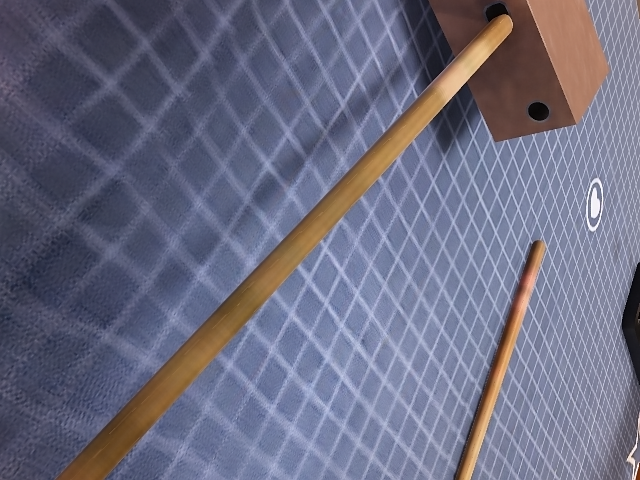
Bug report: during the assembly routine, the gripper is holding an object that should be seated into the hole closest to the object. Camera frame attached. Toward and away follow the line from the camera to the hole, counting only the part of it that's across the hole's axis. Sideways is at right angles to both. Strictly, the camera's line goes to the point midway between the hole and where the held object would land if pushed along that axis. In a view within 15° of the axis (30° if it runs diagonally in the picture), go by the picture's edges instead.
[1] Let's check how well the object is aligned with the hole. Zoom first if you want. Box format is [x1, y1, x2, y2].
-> [470, 0, 570, 100]
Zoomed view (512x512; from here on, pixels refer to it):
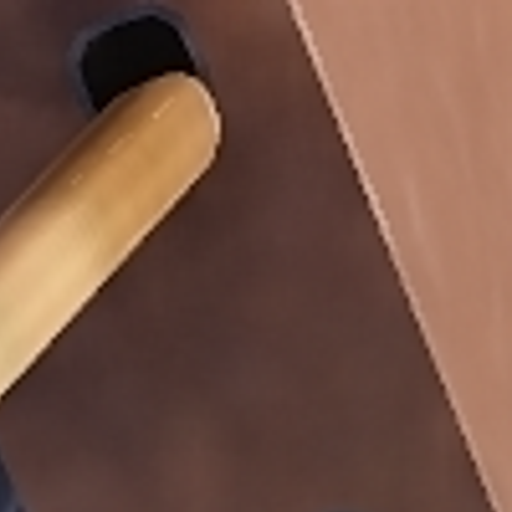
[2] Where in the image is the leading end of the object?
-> (179, 112)
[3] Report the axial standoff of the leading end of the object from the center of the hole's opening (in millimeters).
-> 4.6
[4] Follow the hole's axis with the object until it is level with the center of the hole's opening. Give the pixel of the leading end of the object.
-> (204, 84)
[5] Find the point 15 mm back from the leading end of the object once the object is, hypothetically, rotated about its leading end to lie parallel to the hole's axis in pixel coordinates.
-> (93, 209)
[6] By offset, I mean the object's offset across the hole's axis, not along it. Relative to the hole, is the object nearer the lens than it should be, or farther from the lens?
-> Nearer
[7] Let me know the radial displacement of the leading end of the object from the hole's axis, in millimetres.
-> 4.6
